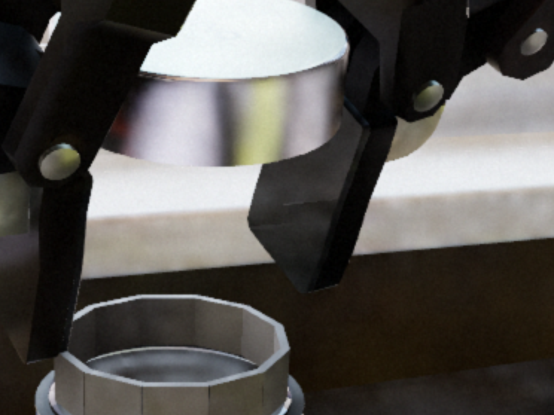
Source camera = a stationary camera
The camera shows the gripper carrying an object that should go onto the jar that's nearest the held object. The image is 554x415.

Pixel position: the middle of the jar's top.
(172, 336)
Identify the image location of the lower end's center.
(196, 107)
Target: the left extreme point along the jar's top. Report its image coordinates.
(52, 334)
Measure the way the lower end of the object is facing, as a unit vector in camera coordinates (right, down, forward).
[-0.07, 0.87, 0.49]
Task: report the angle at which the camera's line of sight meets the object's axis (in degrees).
68
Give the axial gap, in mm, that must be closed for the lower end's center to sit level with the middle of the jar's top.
36.8 mm
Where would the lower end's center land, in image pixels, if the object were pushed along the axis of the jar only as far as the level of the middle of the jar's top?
(190, 333)
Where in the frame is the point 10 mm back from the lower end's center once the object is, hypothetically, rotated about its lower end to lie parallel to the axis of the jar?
(198, 40)
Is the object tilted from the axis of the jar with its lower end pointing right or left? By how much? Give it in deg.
1° left
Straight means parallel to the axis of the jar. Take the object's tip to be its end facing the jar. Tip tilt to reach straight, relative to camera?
9° toward the camera.
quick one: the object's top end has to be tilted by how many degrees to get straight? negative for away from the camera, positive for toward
-9°
